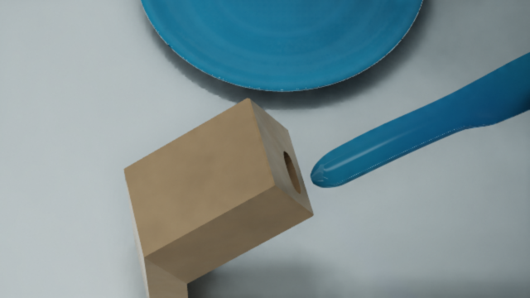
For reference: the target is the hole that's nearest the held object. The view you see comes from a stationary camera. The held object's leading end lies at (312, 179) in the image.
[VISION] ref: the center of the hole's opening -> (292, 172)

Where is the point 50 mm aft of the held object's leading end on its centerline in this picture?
(471, 104)
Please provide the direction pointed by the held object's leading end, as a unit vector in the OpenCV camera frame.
[-0.87, 0.42, 0.24]
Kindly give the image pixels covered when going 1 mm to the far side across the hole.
1.1
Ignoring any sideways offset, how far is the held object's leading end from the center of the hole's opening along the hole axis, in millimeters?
2 mm
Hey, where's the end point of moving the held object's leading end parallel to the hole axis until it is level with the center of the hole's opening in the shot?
(306, 182)
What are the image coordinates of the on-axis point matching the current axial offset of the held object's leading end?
(297, 169)
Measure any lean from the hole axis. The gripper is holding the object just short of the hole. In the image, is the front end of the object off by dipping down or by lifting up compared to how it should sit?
up
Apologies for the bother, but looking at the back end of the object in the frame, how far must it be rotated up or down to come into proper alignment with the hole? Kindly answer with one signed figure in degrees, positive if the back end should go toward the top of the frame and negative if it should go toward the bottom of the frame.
+3°
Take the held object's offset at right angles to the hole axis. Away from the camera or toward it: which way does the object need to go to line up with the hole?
toward
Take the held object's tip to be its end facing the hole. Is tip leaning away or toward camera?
toward
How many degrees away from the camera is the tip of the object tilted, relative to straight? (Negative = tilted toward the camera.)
-4°
